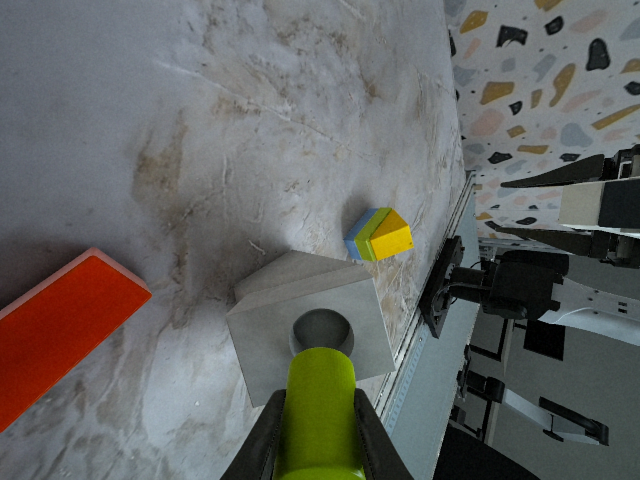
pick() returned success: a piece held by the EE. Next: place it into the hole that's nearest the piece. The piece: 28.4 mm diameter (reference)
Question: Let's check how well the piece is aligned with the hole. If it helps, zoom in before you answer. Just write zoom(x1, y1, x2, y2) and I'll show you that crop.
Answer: zoom(210, 230, 460, 480)
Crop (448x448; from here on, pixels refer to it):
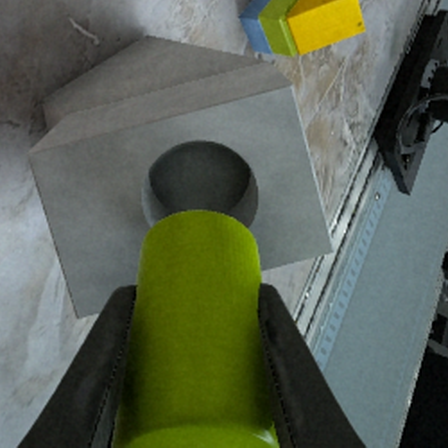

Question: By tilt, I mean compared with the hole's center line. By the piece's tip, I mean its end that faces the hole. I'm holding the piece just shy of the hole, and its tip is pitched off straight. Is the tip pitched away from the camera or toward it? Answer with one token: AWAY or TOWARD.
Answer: TOWARD

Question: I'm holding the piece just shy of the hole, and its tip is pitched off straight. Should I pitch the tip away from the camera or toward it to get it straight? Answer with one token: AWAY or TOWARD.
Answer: AWAY

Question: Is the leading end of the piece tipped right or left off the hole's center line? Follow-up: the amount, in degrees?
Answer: 1.3° right

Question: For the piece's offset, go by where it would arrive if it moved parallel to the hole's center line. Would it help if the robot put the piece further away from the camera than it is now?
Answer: No

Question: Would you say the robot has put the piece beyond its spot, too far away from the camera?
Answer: Yes
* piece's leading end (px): [199, 248]
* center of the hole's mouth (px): [200, 197]
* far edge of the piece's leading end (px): [200, 285]
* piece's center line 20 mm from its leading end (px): [198, 342]
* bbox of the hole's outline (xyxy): [141, 140, 258, 253]
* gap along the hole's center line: 11.1 mm
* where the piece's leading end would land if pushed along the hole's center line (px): [198, 222]
